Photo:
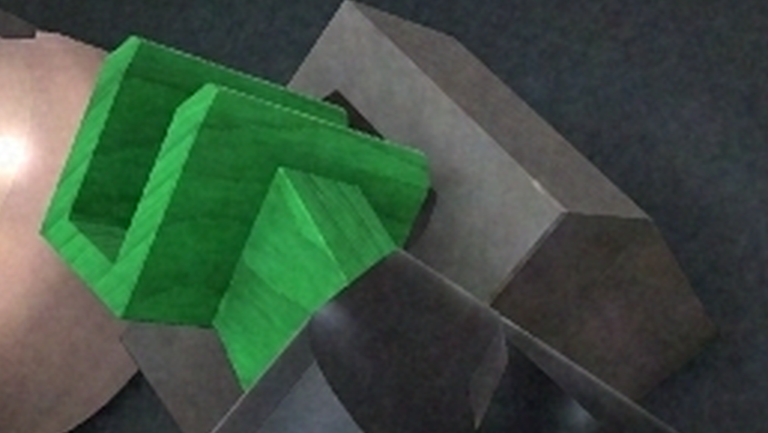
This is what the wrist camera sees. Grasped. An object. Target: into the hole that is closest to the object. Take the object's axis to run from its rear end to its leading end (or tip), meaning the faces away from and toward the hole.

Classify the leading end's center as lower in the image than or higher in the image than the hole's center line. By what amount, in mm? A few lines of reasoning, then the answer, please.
Leading end at (349, 221), hole at (324, 224)
Gap along the axis ≈ 3.9 mm
Pushed straight in, it lands at (364, 221)
Its miss has a component of 4.0 px up in the image
Scale that way ≈ 6.52 px/mm
Offset = 4.0 / 6.52 = 0.6 mm
Answer: higher, 0.6 mm
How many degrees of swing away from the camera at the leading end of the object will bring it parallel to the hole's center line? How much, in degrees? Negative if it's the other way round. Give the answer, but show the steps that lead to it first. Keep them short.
Leading end at (349, 221)
30 mm back along its center line: (185, 183)
If it were straight, that would be at (205, 214)
The difference has a component of 24.8 px away from the camera
At about 5.79 px/mm, that's 24.8 / 5.79 = 4.3 mm
Its rear end leans asin(4.3 / 30) = 8° that way, so its leading end points toward the camera
Answer: 8
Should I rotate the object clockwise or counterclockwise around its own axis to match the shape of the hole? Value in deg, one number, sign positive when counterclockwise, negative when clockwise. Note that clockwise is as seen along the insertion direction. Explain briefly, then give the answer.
Across its leading end, its midline runs from (312, 305) to (388, 134)
Matched to the hole, that would run from (298, 289) to (404, 147)
So it's rolled about 16° counterclockwise
Answer: -16
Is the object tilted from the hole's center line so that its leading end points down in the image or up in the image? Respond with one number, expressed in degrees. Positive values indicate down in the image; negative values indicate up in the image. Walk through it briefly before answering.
Leading end at (349, 221)
30 mm back along its center line: (185, 183)
If it were straight, that would be at (205, 214)
The difference has a component of 30.1 px up in the image
At about 8.06 px/mm, that's 30.1 / 8.06 = 3.7 mm
Its rear end leans asin(3.7 / 30) = 7° that way, so its leading end points down in the image
Answer: 7
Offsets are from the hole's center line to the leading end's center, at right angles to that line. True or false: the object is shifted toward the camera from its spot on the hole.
True
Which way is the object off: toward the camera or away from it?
Toward the camera, 7.7 mm.
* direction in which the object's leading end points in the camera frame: [0.67, 0.16, 0.72]
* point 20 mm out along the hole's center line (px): (236, 220)
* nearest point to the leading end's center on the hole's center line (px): (308, 223)
